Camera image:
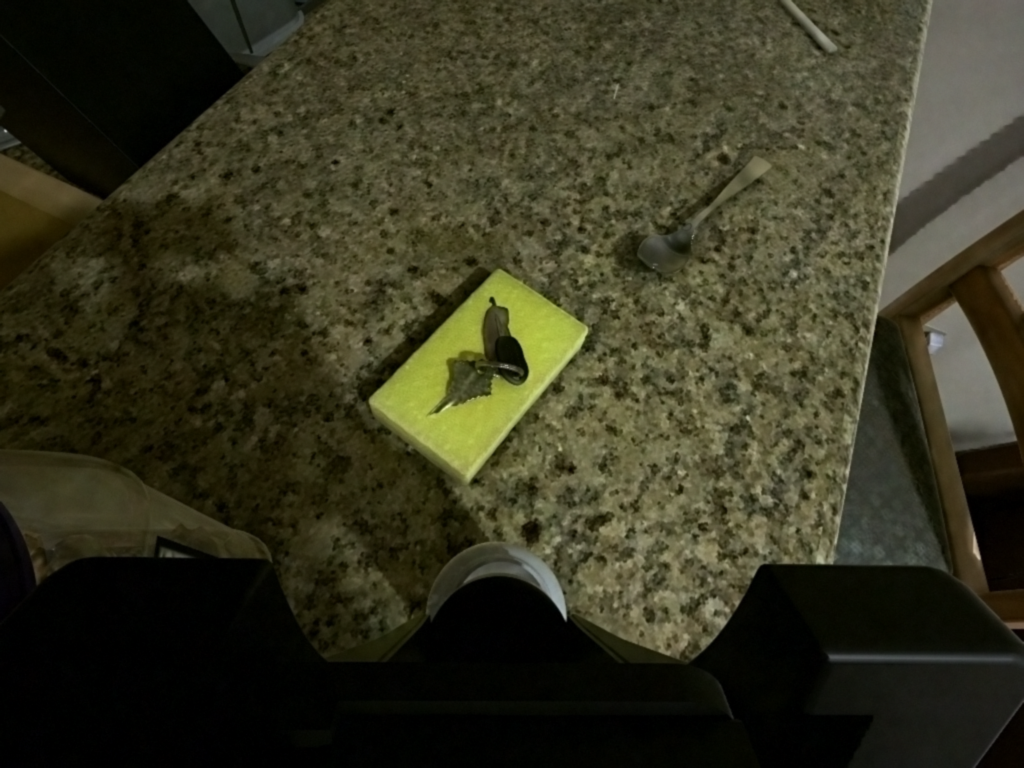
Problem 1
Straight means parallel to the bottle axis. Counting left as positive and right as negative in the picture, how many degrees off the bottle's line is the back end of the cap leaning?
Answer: 4°
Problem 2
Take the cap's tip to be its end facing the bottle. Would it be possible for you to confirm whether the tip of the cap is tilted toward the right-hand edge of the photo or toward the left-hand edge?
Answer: It is tilted toward the right-hand edge.
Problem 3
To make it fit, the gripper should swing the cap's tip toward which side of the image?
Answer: Left
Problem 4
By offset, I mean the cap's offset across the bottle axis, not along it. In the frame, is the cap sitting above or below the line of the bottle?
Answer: Below
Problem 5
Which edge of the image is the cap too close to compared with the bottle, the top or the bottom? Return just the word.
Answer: bottom
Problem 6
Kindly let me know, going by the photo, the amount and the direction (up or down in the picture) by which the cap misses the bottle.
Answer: Down, 9.9 mm
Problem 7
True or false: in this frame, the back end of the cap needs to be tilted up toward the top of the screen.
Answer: True
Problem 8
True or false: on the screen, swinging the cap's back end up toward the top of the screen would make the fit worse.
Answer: False
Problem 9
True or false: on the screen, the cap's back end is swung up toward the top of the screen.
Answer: False
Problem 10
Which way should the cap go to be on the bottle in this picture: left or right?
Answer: right
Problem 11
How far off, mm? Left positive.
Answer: 1.2 mm
